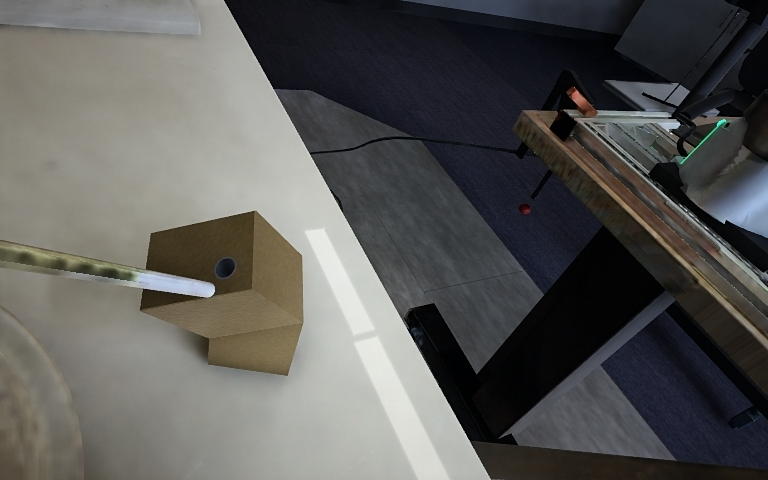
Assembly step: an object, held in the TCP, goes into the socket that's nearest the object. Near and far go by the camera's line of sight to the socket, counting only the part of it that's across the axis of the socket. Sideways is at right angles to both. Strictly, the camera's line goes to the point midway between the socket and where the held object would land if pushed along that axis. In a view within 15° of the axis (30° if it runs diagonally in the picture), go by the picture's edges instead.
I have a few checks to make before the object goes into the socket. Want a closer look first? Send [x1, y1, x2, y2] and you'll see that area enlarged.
[150, 210, 260, 320]
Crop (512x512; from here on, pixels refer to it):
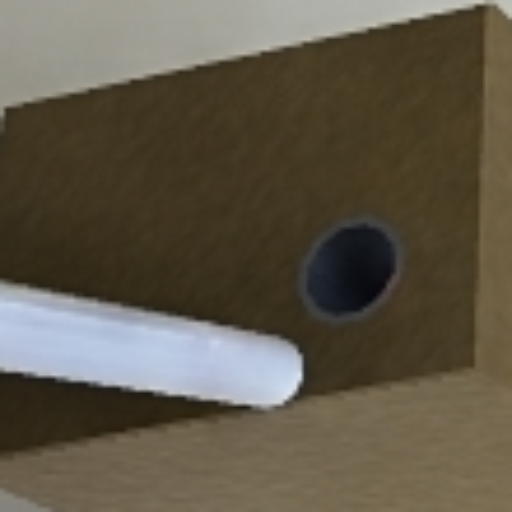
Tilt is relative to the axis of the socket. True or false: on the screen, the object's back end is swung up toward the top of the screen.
False
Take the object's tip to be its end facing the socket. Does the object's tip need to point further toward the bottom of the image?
Yes
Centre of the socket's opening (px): (351, 269)
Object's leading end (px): (272, 372)
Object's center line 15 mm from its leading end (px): (103, 342)
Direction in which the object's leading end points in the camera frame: [0.27, 0.21, 0.94]
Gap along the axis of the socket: 3 mm
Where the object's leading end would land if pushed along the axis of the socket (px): (299, 387)
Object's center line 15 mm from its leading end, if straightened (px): (120, 287)
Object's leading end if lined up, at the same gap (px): (325, 252)
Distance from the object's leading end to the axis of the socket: 8 mm
